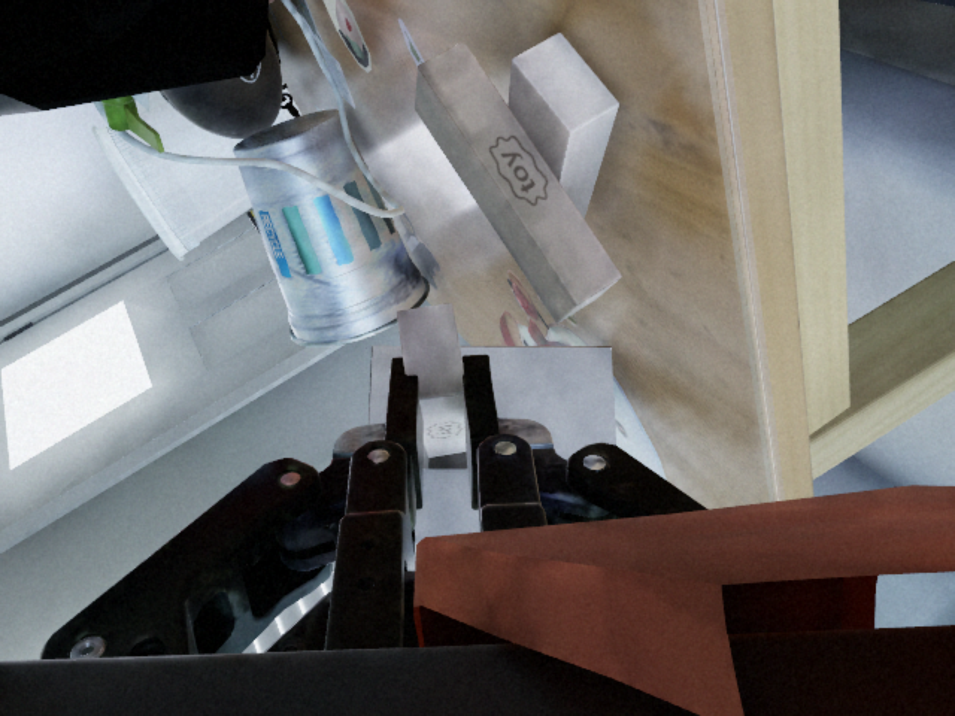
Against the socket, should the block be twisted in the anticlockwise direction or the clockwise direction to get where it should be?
clockwise

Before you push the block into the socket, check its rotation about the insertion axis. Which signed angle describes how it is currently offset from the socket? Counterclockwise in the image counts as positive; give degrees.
+9.6°

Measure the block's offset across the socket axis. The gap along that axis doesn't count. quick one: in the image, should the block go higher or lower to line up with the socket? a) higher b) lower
b

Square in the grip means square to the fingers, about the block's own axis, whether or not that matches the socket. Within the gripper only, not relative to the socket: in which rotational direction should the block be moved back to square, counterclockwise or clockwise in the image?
Clockwise

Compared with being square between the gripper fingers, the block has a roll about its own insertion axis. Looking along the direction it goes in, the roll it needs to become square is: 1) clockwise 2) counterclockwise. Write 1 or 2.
1
